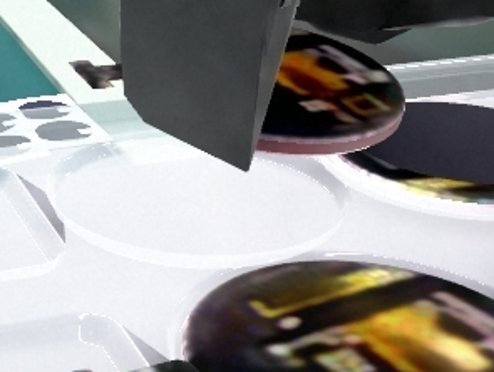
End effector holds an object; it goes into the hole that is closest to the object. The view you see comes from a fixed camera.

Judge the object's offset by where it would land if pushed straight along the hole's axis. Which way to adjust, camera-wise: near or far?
Near.

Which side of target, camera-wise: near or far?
Far.

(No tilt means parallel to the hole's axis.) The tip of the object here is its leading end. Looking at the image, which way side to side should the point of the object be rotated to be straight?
Right

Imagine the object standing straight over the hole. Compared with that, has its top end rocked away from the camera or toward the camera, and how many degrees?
Toward the camera, 6.2 degrees.

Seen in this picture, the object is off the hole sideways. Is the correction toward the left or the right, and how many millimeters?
Toward the left, 9.1 mm

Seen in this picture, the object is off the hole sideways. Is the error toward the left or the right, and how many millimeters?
Toward the right, 9.1 mm

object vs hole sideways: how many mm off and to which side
9.1 mm, right
